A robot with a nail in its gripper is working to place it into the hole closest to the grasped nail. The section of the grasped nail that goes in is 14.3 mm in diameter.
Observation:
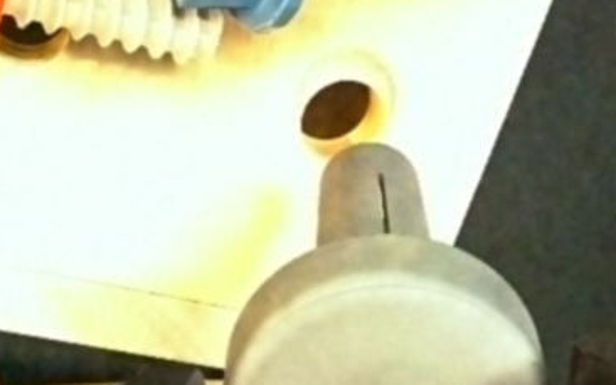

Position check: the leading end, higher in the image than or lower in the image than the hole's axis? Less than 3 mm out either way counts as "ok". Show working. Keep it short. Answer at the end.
Leading end at (369,186), hole at (344,122)
Gap along the axis ≈ 36.9 mm
Pushed straight in, it lands at (312,100)
Its miss has a component of 25.4 px up in the image
Scale that way ≈ 5.46 px/mm
Offset = 25.4 / 5.46 = 4.7 mm
Final answer: higher
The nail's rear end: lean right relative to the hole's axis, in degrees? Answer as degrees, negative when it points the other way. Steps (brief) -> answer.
Leading end at (369,186)
30 mm back along its center line: (377,296)
If it were straight, that would be at (436,289)
The difference has a component of 57.0 px left
At about 8.29 px/mm, that's 57.0 / 8.29 = 6.9 mm
Its rear end leans asin(6.9 / 30) = 13° that way, so its leading end points right
Final answer: -13
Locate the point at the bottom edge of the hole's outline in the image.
(344,163)
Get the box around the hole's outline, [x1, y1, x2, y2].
[300, 80, 387, 163]
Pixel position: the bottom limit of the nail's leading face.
(368,231)
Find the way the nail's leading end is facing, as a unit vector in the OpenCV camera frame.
[-0.01, -0.38, 0.93]
